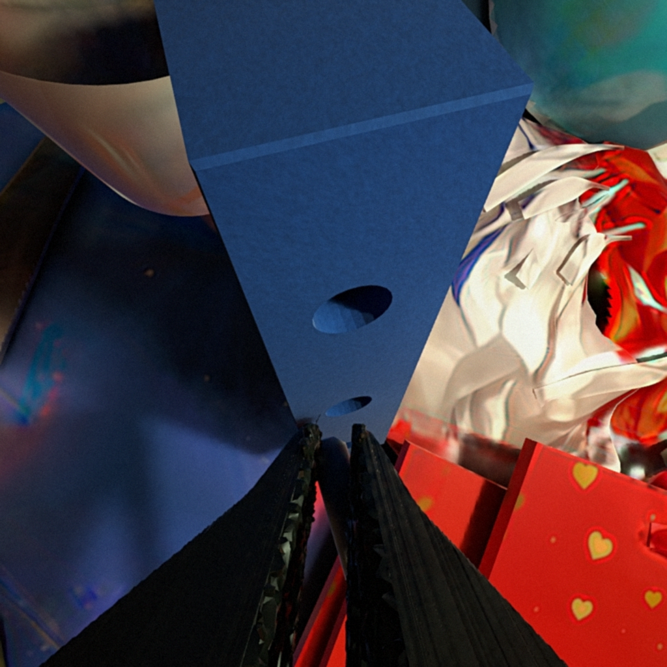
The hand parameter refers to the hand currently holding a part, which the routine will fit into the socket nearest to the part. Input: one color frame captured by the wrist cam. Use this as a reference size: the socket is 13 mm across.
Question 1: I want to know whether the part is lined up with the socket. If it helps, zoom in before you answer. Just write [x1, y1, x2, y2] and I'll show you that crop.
[250, 370, 430, 550]
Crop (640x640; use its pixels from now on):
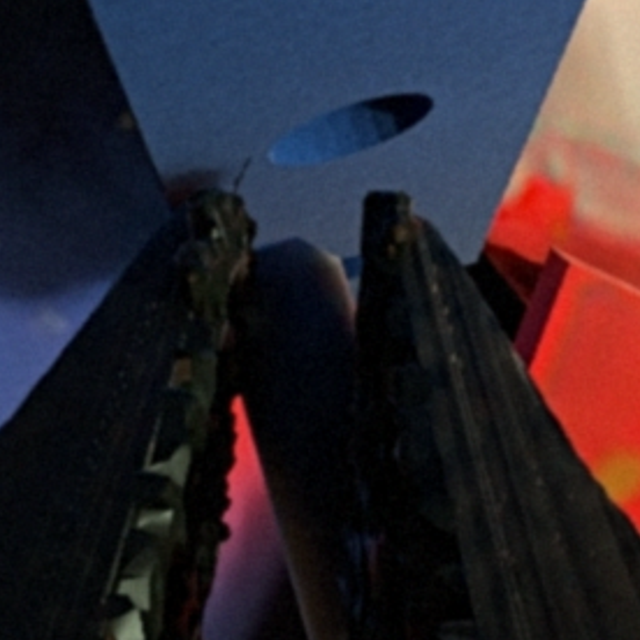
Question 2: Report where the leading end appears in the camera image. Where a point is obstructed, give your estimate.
(266, 247)
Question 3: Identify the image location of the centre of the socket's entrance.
(351, 130)
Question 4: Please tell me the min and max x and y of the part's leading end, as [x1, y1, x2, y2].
[215, 230, 318, 264]
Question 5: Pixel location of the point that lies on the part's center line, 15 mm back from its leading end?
(327, 455)
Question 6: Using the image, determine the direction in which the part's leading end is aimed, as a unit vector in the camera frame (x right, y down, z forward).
[-0.29, -0.94, 0.15]
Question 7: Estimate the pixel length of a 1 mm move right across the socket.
13.3
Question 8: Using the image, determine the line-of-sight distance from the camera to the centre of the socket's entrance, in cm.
11.1 cm
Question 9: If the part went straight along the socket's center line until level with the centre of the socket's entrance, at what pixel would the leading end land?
(241, 164)
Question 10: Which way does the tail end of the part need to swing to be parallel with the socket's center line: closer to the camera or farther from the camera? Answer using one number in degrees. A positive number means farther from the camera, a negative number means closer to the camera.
-17
